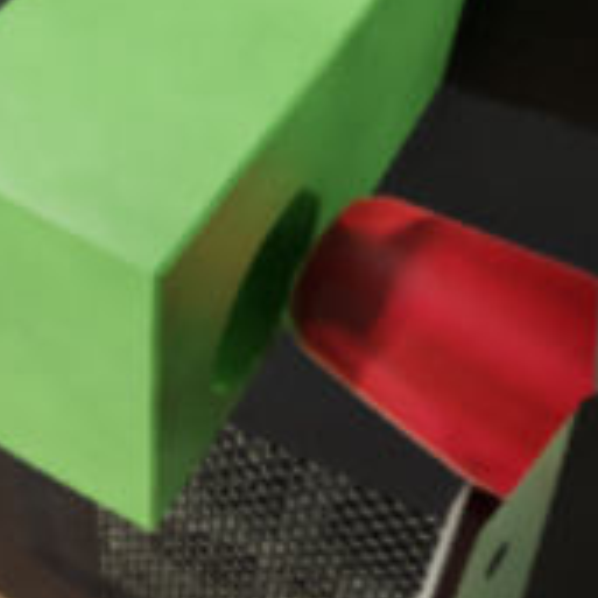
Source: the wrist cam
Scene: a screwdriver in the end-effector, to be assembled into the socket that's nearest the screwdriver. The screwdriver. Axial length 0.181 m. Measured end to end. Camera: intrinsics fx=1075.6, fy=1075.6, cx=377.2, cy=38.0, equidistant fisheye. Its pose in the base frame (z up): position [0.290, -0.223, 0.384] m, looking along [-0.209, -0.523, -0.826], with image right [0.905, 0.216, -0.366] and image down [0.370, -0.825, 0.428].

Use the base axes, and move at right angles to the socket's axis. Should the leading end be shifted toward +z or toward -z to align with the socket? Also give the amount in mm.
+z, 4 mm
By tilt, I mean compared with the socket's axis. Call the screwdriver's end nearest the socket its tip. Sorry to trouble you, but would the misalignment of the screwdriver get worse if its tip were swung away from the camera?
No
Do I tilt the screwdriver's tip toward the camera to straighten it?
No.
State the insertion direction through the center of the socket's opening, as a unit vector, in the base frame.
[-1.00, 0.00, 0.00]
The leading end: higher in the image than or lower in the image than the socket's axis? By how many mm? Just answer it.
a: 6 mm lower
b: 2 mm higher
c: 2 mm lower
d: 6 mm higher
d
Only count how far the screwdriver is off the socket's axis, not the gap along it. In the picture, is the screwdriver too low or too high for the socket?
It's too high in the picture.
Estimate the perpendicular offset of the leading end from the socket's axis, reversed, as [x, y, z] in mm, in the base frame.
[0.0, -4.9, 3.7]
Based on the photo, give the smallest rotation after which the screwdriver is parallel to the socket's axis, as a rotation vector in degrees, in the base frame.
[0, 0, 9]
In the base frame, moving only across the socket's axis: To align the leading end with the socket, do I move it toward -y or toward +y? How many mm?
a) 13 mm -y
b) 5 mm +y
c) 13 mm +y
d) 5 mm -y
d
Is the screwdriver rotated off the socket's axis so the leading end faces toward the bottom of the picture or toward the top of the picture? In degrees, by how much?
Up, 6.2°
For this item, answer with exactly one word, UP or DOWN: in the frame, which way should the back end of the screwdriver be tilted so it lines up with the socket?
UP
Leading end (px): (310, 252)
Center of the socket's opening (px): (269, 288)
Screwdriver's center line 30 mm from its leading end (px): (528, 377)
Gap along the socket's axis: 3 mm
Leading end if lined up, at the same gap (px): (290, 298)
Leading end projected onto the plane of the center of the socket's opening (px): (289, 242)
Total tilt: 8.8°
